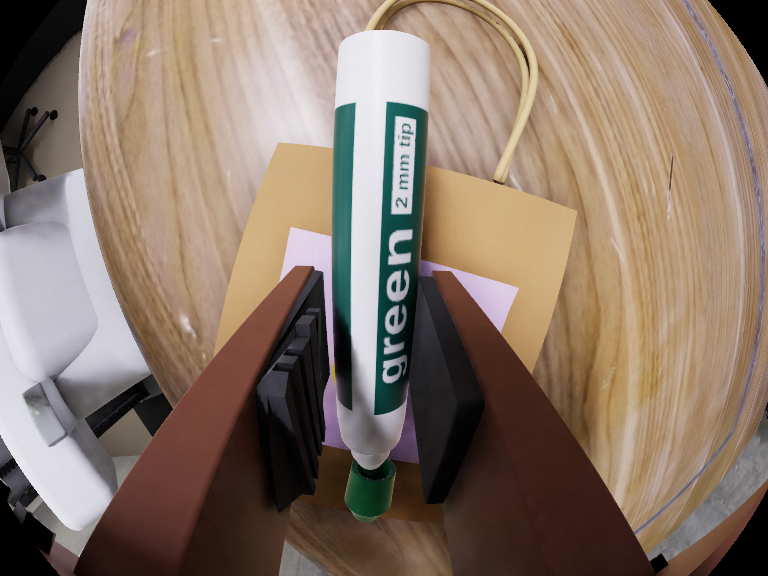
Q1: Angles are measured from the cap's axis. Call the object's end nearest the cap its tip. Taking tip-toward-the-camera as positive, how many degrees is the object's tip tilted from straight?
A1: -12 degrees
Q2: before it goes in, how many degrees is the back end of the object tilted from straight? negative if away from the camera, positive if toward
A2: +12°
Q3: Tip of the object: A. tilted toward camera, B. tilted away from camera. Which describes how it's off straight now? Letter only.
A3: B
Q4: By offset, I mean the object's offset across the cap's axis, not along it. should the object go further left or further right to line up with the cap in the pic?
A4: further right
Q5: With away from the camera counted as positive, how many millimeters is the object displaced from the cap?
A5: -6.2 mm
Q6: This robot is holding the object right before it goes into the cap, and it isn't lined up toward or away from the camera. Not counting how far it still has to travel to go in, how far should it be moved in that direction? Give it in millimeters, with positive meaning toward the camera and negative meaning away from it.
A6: -6.2 mm
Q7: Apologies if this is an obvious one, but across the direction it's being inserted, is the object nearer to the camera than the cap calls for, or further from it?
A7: nearer
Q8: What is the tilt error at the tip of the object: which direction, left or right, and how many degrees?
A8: Right, 5°
